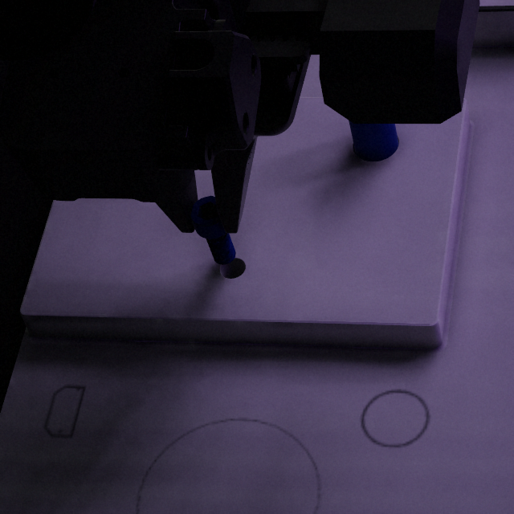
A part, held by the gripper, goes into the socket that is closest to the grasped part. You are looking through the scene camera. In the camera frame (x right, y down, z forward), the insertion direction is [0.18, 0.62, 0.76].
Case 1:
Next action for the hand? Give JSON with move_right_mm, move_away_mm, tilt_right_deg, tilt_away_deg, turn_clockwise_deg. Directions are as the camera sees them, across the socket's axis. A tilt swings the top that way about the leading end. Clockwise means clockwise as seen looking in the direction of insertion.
{"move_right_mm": 1.3, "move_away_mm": -3.0, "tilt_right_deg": 2, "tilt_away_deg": 6, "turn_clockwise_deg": 0}
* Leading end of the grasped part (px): (224,255)
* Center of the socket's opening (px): (232,268)
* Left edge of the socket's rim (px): (220,271)
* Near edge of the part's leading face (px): (227,265)
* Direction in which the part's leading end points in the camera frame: [0.19, 0.53, 0.82]
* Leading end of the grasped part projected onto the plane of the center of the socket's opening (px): (227,263)
